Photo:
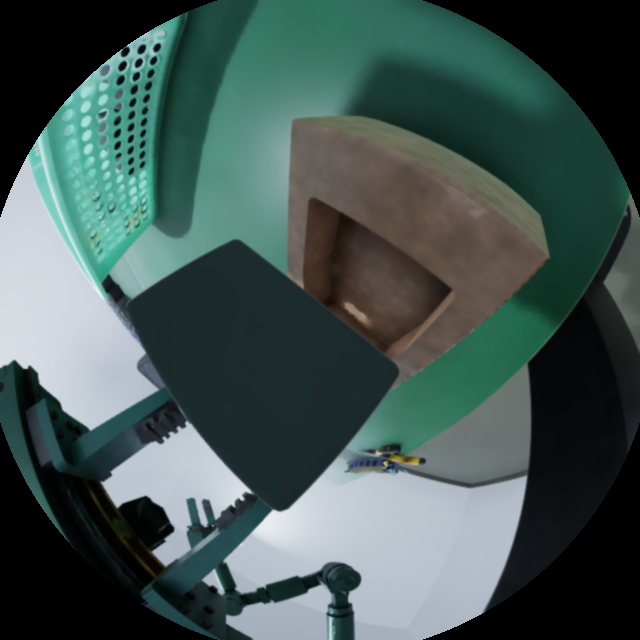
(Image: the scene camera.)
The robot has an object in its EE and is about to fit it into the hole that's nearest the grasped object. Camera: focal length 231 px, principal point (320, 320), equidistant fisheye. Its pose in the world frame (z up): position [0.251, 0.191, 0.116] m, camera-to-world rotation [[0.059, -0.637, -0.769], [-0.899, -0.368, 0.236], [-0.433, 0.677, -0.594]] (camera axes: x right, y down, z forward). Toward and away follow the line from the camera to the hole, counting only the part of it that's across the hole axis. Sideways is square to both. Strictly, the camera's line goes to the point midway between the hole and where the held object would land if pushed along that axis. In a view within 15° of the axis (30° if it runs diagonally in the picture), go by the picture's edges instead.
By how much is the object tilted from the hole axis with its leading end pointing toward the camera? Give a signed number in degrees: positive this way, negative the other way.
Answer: -6

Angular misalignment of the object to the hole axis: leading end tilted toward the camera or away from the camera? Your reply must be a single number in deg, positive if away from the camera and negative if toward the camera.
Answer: 6

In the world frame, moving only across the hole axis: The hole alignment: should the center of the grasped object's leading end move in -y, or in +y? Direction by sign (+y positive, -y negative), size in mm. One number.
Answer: 0.3

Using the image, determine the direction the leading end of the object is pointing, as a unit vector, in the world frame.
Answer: [-0.01, -0.26, -0.97]

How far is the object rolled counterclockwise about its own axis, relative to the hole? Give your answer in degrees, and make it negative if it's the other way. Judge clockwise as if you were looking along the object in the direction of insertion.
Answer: 0

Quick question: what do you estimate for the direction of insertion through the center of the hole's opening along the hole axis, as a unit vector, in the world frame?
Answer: [0.08, -0.29, -0.95]

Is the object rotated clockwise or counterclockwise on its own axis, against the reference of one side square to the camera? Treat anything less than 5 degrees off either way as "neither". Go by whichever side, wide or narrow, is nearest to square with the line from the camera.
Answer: counterclockwise

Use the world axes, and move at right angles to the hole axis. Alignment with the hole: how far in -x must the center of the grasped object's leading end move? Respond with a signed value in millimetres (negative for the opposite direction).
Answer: 0.6
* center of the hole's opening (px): (351, 306)
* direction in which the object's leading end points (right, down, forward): [0.65, -0.55, 0.52]

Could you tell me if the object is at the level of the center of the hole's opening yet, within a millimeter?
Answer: no
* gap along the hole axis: 27.7 mm
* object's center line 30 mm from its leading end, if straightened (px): (218, 426)
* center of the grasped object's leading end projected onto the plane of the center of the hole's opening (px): (352, 306)
